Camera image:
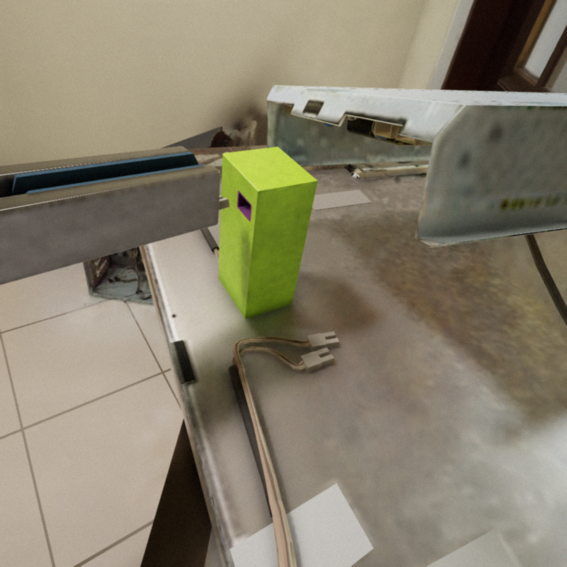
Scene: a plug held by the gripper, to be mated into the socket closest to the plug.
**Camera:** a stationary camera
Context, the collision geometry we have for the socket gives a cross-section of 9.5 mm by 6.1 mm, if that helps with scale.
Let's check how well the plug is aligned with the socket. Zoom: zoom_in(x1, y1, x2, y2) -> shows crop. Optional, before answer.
zoom_in(180, 150, 280, 250)
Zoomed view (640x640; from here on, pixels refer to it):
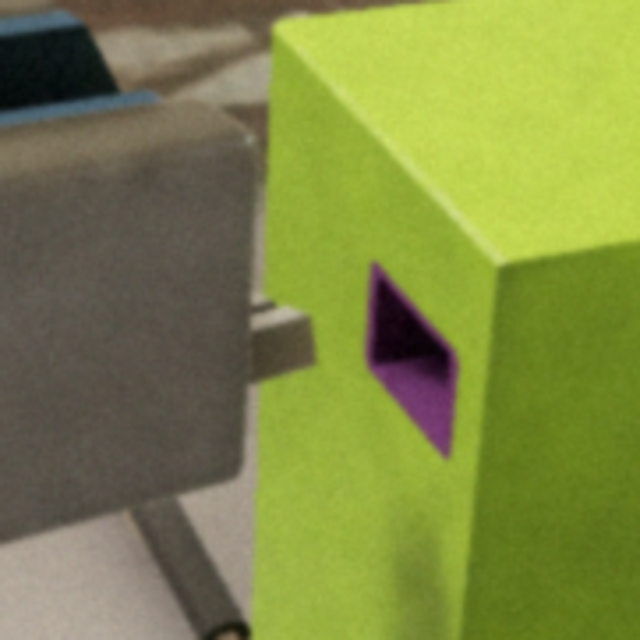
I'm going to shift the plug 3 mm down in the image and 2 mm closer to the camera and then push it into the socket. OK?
Not yet. Tilt the plug's back end 5 degrees up in the image and 7 degrees farther from the camera, pivoting on its leading end. Roll it 16 degrees clockwise, as seen from its back end. Then make that move, and push it straight in.
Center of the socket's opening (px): (410, 359)
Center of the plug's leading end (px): (285, 328)
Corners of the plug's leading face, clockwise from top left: (253, 289), (311, 313), (317, 367), (260, 342)
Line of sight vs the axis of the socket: 66 degrees
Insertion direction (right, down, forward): [0.85, -0.26, 0.45]
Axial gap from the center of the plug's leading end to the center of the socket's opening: 7 mm
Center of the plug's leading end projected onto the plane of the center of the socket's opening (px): (388, 309)
